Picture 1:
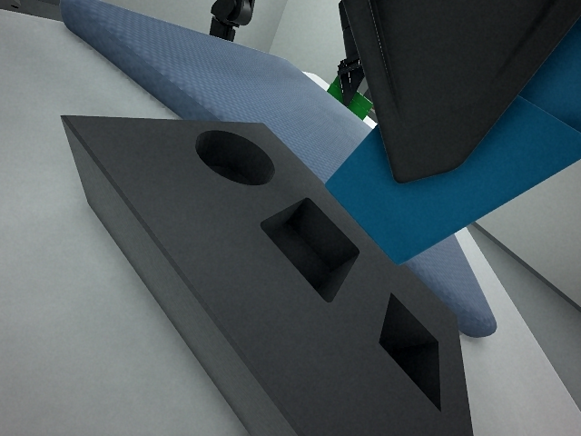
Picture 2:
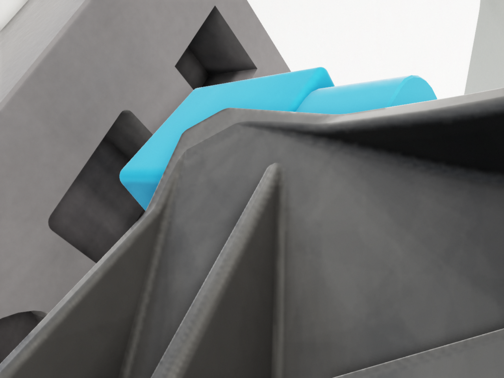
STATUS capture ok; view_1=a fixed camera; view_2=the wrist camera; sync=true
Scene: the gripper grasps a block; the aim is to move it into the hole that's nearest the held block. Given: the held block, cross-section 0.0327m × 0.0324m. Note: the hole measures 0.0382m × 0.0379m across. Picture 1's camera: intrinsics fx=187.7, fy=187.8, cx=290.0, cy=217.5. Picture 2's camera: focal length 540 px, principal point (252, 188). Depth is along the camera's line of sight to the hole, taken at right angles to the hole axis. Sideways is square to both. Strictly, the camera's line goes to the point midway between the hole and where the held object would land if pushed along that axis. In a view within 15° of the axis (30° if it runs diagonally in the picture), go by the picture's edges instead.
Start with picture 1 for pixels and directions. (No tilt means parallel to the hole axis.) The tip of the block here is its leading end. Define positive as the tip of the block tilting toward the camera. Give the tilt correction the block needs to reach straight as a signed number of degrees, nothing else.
-4.7

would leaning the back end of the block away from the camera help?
no

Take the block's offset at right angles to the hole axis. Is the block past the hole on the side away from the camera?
Yes

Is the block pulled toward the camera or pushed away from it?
pushed

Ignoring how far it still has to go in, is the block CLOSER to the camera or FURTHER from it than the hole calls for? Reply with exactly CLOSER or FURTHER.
FURTHER

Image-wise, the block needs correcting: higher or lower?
Higher
